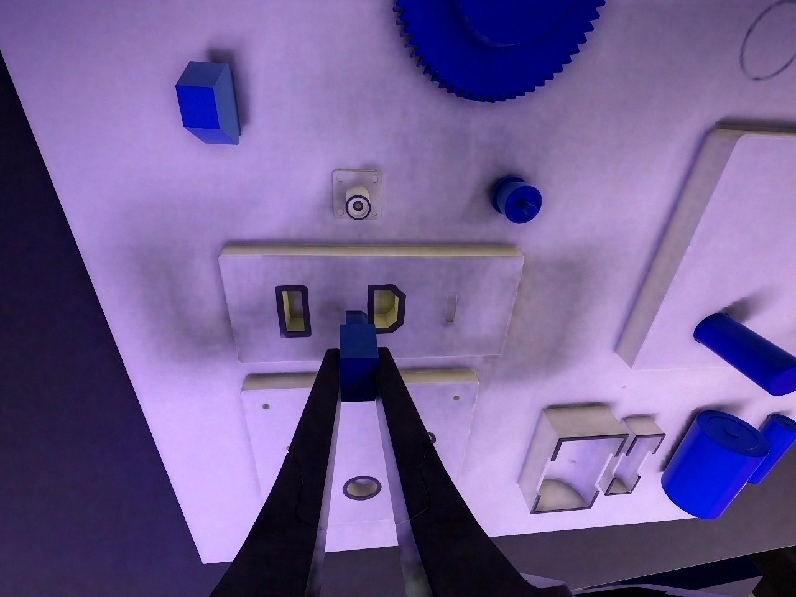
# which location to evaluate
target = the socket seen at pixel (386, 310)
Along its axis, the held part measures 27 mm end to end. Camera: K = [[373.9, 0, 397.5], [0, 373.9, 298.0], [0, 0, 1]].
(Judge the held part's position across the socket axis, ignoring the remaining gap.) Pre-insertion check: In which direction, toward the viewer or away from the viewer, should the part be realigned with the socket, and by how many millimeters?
Away from the viewer, 0.9 mm
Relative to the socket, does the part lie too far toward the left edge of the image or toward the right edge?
It lies too far toward the left edge.
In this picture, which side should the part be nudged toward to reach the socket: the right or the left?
It should be nudged toward the right.
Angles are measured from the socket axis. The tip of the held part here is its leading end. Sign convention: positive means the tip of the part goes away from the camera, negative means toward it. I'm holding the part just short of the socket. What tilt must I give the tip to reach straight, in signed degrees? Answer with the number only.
6
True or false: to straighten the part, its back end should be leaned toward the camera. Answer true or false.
true
